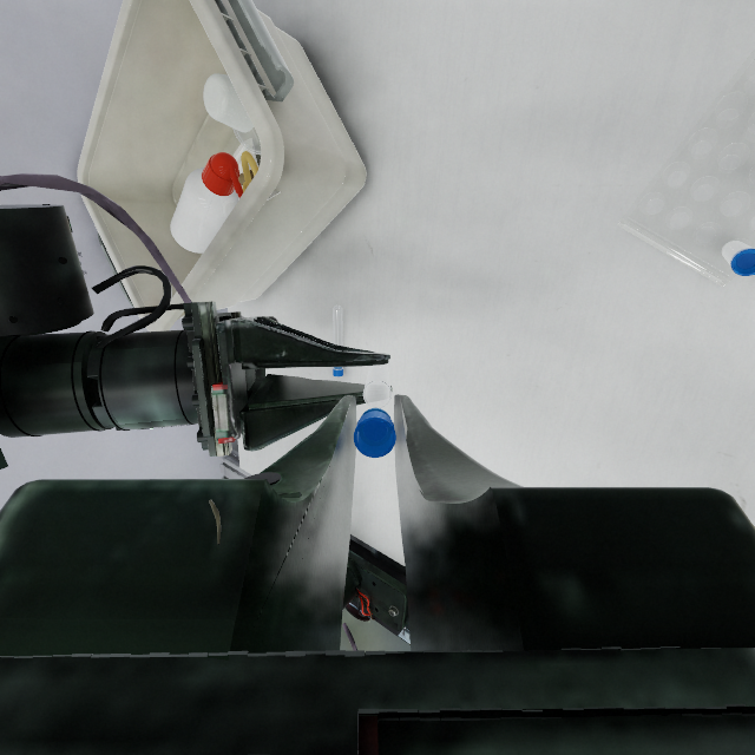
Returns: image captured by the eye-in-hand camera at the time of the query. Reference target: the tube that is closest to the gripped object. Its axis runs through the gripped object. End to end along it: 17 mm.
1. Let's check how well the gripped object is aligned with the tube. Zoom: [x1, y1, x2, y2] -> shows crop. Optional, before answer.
[310, 340, 430, 460]
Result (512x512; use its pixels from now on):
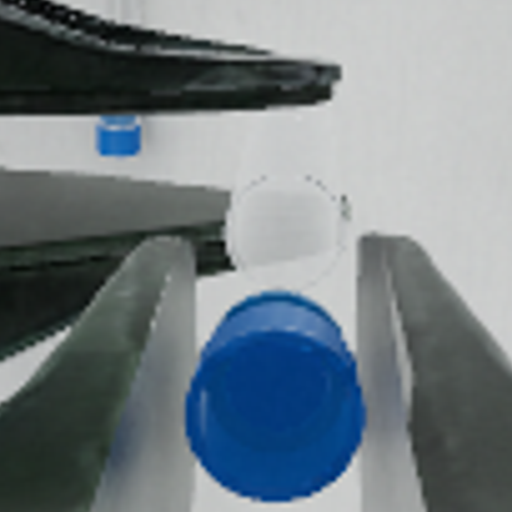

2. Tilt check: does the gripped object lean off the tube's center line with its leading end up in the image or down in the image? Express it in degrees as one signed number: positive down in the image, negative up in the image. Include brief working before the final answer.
Leading end at [278, 351]
10 mm back along its center line: [276, 389]
If it were straight, that would be at [276, 389]
The difference has a component of 0.1 px up in the image
At about 12.84 px/mm, that's 0.1 / 12.84 = 0.0 mm
Its back end leans asin(0.0 / 10) = 0° that way
Final answer: 0

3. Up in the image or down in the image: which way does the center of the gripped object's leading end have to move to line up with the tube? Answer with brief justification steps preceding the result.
Leading end at [278, 351], tube at [285, 233]
Gap along the axis ≈ 33.3 mm
Pushed straight in, it lands at [283, 257]
Its miss has a component of 23.7 px down in the image
Scale that way ≈ 9.81 px/mm
Offset = 23.7 / 9.81 = 2.4 mm
Final answer: Up

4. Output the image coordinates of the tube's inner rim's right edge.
[343, 233]

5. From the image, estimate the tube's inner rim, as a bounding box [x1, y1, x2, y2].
[228, 177, 342, 289]

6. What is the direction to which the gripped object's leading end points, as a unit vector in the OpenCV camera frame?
[0.01, -0.17, 0.98]

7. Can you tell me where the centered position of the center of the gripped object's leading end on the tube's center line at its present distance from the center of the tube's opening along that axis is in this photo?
[280, 322]
